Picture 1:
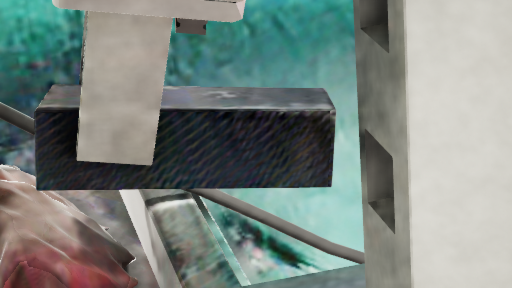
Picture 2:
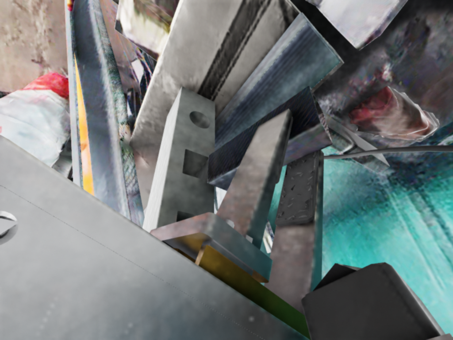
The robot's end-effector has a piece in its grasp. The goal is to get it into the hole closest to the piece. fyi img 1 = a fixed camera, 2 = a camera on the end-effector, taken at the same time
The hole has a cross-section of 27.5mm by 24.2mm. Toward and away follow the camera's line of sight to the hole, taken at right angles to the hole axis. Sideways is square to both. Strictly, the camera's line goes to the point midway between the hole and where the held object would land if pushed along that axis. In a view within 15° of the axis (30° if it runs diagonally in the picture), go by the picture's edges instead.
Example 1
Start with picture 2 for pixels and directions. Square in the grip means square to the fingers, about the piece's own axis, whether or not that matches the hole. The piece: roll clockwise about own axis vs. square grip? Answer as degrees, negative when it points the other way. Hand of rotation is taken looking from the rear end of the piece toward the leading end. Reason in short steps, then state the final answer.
Across its leading end, its midline runs from [216, 187] to [217, 160]
Square in the fingers, that would run from [212, 184] to [221, 162]
So it's rolled about 21° counterclockwise
Final answer: -21
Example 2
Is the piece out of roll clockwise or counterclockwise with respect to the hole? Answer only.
Counterclockwise
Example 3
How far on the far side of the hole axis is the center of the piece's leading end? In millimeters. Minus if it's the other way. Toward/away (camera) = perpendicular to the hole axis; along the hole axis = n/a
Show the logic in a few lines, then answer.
Picture 2: leading end at [217, 173], hole at [196, 164]
Picture 1: leading end at [329, 137], hole at [379, 180]
Let g be the gap along the axis, d the offset away from picture 2's camera, and s the offset to the right in picture 2
s ≈ 18.2 mm
In picture 2 it looks 4.7 mm out along the axis: 0.7 g + 0.71 d - 0.05 s = 4.7
In picture 1 it looks 12.9 mm out along the axis: 0.95 g + 0.26 d + 0.17 s = 12.9
Solving: g = 11.2 mm, d = -3.1 mm
Final answer: -3.1
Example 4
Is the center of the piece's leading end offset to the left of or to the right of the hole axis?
Right
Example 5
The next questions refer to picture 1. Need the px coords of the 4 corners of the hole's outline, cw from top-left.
[364, 127], [392, 157], [395, 235], [367, 202]
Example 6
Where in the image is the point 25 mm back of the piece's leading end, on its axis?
[253, 137]
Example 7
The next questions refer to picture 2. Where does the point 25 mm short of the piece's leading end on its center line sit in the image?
[238, 161]
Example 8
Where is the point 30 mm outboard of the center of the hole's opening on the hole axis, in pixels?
[213, 143]
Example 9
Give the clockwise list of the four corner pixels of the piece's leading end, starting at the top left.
[208, 155], [226, 164], [226, 191], [206, 183]
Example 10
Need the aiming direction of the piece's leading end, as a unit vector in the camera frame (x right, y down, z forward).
[-0.69, 0.38, 0.62]
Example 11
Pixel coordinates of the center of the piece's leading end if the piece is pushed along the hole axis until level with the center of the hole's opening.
[211, 180]
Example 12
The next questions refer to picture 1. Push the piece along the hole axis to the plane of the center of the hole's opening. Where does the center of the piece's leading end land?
[362, 131]
